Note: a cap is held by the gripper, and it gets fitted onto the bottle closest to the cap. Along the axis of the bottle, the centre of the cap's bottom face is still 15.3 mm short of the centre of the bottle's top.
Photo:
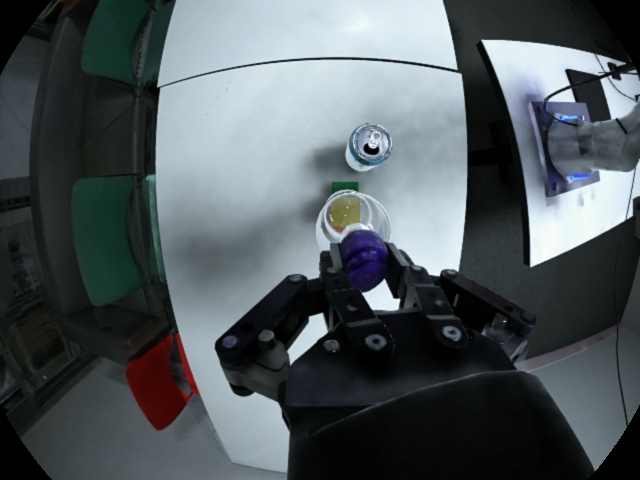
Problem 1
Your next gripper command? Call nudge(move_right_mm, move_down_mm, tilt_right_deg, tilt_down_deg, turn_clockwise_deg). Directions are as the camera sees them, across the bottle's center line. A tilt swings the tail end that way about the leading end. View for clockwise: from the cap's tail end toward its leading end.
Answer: nudge(-1.0, 0.1, -4, -20, 0)

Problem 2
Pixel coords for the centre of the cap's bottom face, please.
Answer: (361, 249)

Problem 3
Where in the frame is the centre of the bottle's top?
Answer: (358, 244)

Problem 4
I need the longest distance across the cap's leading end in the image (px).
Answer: 47 px

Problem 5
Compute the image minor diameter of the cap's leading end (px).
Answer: 38 px

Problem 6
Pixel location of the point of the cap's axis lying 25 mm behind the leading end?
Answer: (367, 274)

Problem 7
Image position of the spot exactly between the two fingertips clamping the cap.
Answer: (360, 255)

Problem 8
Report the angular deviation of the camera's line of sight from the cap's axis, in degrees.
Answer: 37°

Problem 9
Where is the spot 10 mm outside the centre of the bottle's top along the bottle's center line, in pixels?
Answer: (359, 248)

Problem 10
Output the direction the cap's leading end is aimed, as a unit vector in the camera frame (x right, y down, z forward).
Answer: [-0.01, -0.55, 0.84]

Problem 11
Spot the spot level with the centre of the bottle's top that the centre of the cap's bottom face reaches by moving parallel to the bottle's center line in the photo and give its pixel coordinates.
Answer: (359, 244)
